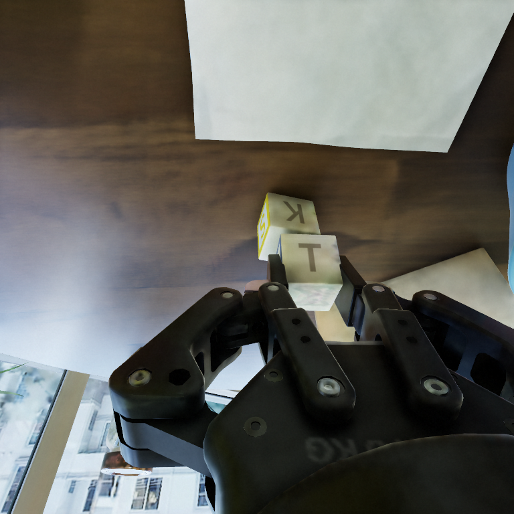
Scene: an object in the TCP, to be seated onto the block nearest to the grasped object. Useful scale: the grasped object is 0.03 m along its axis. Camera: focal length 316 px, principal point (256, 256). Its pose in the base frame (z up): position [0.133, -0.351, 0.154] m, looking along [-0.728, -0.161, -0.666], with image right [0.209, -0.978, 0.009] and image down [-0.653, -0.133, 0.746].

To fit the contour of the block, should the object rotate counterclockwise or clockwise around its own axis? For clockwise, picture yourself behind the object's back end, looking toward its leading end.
Clockwise
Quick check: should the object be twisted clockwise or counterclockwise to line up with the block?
clockwise
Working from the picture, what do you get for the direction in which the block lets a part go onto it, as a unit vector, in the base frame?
[0.00, 0.00, -1.00]
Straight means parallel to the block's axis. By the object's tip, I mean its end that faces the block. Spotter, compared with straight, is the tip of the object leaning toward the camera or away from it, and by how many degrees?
Toward the camera, 6°
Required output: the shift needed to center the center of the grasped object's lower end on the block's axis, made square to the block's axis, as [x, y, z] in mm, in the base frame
[-1.5, 7.9, 0.0]
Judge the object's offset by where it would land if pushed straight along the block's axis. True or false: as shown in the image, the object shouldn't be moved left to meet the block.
False
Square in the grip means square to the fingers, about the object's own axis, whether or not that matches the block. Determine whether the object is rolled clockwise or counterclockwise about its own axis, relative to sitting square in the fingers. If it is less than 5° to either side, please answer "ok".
ok
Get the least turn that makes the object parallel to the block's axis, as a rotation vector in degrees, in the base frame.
[-1, 6, 0]
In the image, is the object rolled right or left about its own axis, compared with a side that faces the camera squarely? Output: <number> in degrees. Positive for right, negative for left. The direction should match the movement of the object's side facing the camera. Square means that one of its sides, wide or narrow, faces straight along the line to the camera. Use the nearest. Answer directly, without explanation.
15
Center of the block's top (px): (288, 247)
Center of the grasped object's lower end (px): (302, 250)
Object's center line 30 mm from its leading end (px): (308, 297)
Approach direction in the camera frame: [-0.01, -0.75, 0.67]
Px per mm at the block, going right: 1.8
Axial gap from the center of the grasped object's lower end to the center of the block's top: 0.2 cm
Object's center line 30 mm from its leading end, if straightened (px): (309, 294)
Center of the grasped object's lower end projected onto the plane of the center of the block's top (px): (302, 248)
